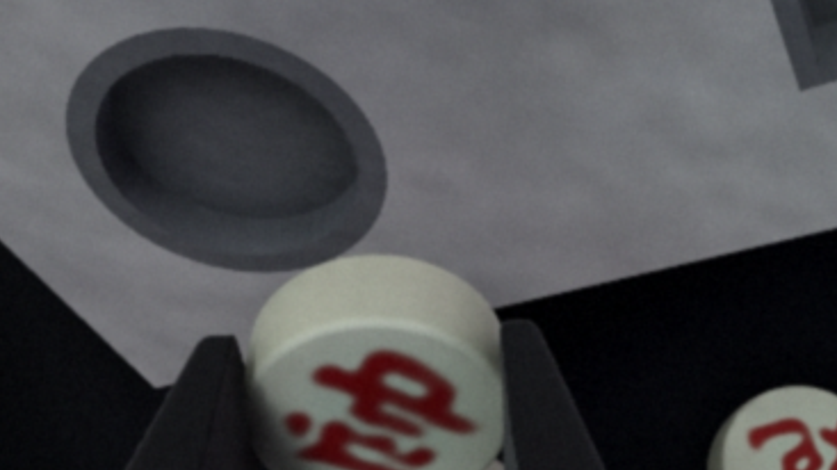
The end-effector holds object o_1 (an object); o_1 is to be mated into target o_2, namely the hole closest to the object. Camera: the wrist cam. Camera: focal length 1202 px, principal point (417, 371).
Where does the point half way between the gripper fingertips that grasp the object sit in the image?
(372, 363)
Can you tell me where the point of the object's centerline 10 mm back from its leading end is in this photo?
(376, 420)
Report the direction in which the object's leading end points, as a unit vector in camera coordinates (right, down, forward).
[-0.01, -0.68, 0.73]
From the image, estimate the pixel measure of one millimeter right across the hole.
8.7
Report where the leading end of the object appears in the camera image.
(378, 352)
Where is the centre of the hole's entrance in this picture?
(227, 163)
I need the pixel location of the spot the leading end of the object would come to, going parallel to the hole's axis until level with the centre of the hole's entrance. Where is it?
(409, 182)
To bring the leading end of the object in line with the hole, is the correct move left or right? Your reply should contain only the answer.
left
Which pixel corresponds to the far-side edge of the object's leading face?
(351, 438)
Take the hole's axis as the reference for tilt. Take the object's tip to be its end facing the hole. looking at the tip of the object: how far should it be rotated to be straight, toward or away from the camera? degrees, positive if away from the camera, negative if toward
-11.5°
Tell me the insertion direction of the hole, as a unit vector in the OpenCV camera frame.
[0.12, -0.79, 0.60]
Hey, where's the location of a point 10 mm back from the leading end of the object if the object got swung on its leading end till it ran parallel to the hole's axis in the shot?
(363, 431)
